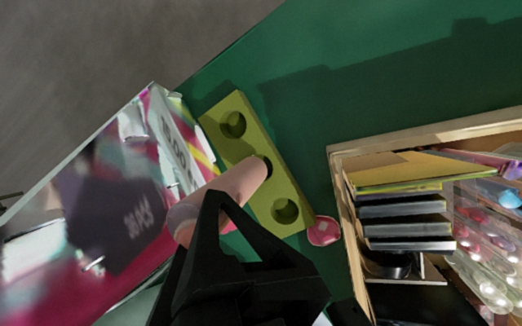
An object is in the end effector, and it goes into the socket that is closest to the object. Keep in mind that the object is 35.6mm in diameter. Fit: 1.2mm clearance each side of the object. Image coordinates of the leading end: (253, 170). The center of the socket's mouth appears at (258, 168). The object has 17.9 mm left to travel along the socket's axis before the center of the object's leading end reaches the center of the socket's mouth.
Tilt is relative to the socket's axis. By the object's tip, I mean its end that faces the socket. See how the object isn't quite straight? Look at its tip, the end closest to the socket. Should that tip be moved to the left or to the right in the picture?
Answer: Left
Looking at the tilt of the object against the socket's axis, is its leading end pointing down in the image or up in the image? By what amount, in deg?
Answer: Up, 4°
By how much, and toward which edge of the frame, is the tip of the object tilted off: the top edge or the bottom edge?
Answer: 4° toward the top edge
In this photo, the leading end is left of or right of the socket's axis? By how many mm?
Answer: Left, 1.3 mm
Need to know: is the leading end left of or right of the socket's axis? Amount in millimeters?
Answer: Left, 1.3 mm
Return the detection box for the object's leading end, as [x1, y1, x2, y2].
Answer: [240, 156, 267, 183]
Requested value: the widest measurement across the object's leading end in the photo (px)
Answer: 29 px
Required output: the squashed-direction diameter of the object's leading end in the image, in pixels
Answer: 26 px
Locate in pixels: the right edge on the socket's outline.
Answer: (273, 169)
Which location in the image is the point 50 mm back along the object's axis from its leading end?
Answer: (237, 184)
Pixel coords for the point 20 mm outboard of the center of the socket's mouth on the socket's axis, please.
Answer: (254, 171)
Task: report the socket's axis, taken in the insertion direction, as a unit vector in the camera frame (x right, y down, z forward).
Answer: [0.26, -0.18, 0.95]
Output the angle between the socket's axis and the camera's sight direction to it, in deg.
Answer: 20°
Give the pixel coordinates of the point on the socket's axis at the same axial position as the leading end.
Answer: (254, 171)
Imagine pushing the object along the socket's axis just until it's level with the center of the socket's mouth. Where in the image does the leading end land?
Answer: (257, 167)
